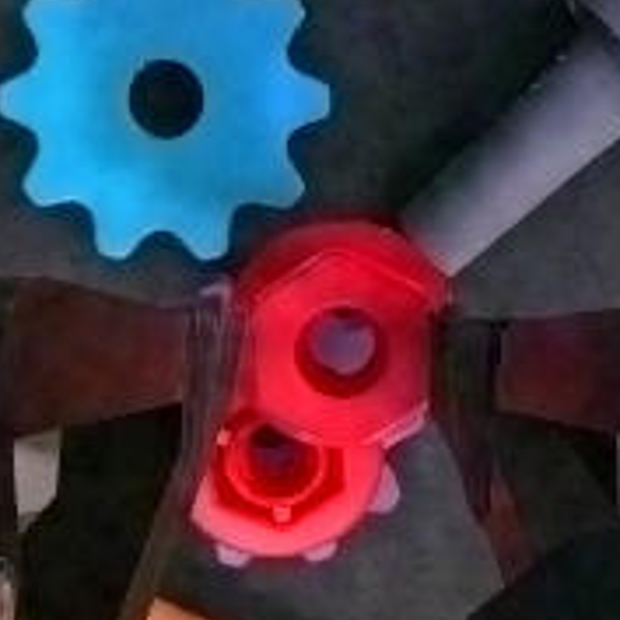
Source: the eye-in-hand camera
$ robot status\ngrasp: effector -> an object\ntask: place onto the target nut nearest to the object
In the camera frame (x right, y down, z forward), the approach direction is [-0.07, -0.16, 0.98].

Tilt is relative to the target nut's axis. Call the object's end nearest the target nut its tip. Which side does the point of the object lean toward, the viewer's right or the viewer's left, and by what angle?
The viewer's right, 5°
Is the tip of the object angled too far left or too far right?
Too far right
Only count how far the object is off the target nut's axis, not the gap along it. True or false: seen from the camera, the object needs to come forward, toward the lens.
False
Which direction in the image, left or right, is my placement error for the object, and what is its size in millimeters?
Right, 14.5 mm
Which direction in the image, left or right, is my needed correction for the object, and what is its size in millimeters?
Left, 14.5 mm
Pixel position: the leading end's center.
[340, 335]
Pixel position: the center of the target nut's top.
[276, 462]
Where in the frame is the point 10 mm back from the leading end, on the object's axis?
[341, 348]
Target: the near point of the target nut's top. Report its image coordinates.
[247, 359]
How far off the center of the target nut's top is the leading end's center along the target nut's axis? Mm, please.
4.5 mm
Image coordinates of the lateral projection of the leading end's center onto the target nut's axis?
[278, 472]
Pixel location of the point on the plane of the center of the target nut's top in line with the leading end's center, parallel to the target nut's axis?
[337, 327]
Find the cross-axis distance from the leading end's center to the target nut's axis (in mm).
23.6 mm
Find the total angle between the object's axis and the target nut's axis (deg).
7°
